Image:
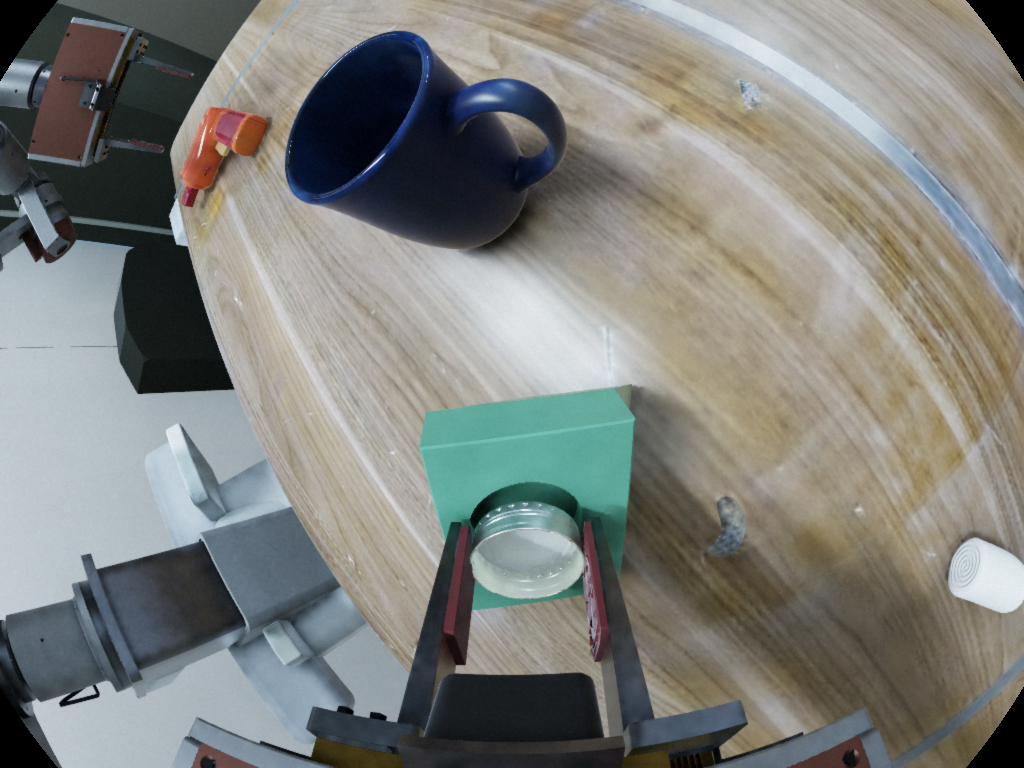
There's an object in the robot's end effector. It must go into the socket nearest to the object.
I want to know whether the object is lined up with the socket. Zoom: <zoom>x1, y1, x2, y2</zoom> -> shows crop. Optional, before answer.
<zoom>420, 440, 650, 670</zoom>
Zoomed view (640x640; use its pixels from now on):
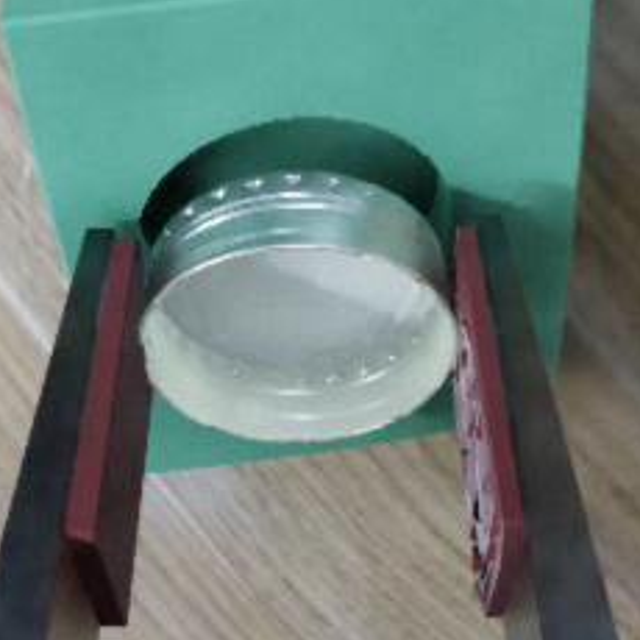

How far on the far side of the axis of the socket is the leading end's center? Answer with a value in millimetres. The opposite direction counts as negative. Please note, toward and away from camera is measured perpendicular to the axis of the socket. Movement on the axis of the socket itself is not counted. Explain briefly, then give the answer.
Leading end at (296, 274), socket at (296, 240)
Gap along the axis ≈ 2.4 mm
Pushed straight in, it lands at (294, 261)
Its miss has a component of 20.7 px further from the camera
Scale that way ≈ 5.29 px/mm
Offset = 20.7 / 5.29 = 3.9 mm
So: 3.9

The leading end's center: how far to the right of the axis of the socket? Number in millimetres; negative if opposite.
-0.7

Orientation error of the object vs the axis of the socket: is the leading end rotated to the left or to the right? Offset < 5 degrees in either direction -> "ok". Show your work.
Leading end at (296, 274)
10 mm back along its center line: (297, 332)
If it were straight, that would be at (306, 331)
The difference has a component of 9.6 px to the left
At about 8.18 px/mm, that's 9.6 / 8.18 = 1.2 mm
Its rear end leans asin(1.2 / 10) = 7° that way, so its leading end points to the right
So: right
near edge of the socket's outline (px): (275, 120)
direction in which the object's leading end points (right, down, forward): [0.02, -0.43, 0.90]
